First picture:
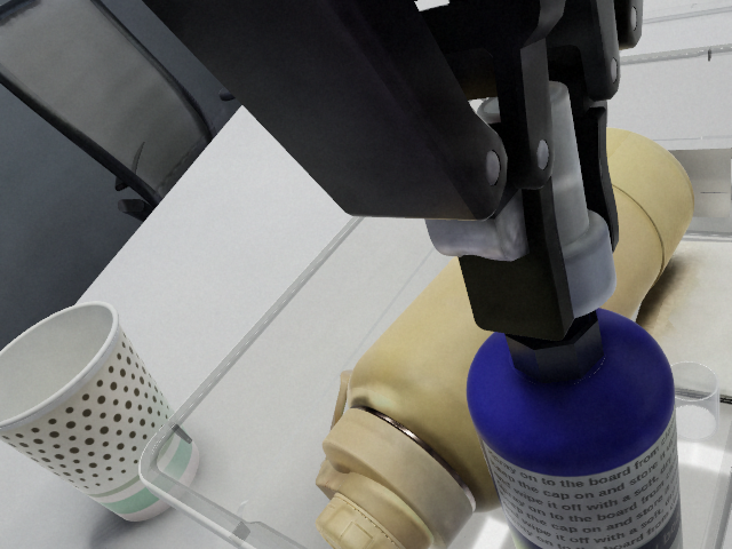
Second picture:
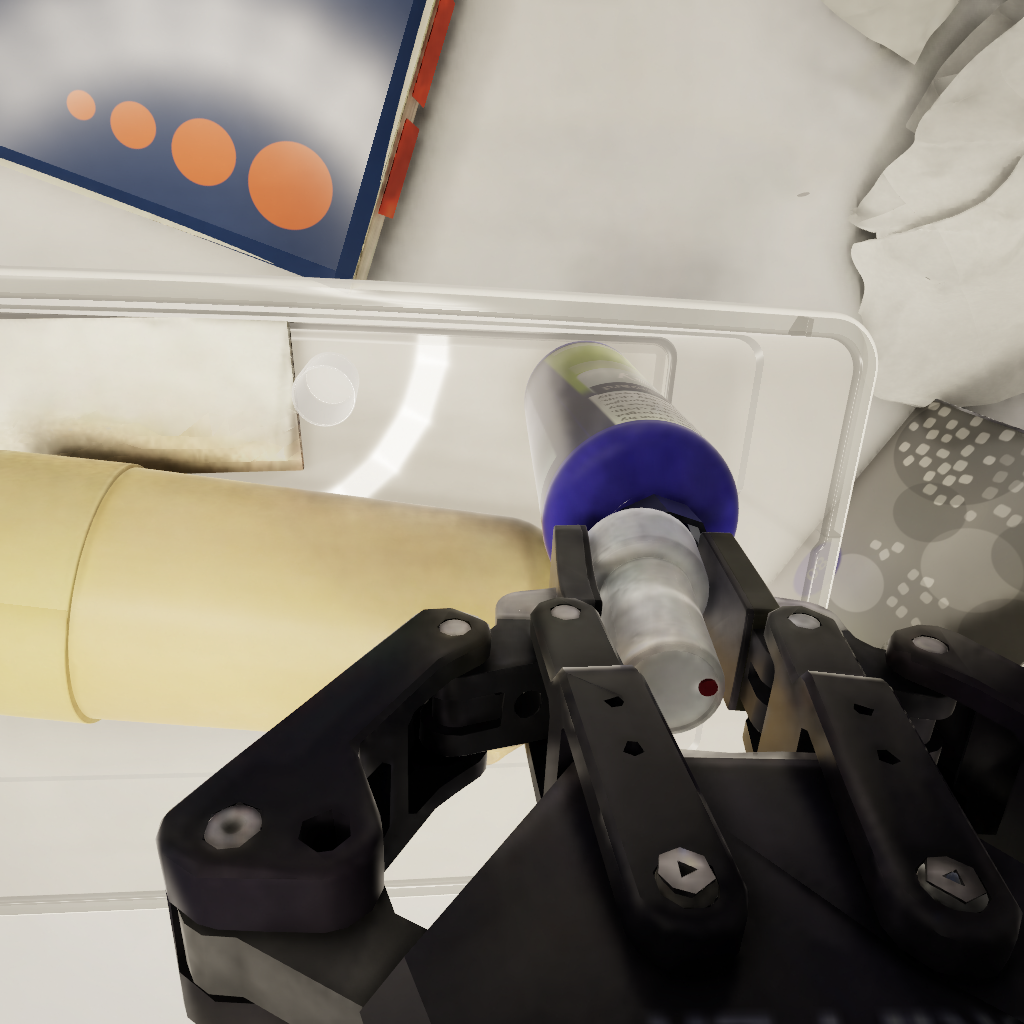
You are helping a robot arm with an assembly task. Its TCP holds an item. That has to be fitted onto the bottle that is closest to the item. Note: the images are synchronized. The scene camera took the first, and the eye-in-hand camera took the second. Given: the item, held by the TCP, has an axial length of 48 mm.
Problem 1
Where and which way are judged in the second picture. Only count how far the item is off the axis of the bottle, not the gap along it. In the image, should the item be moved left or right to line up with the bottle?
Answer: Right
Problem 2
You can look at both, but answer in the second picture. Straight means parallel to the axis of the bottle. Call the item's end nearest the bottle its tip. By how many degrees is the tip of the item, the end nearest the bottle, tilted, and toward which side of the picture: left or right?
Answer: 6° to the right
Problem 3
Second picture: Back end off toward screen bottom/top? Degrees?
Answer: Toward screen bottom, 2°
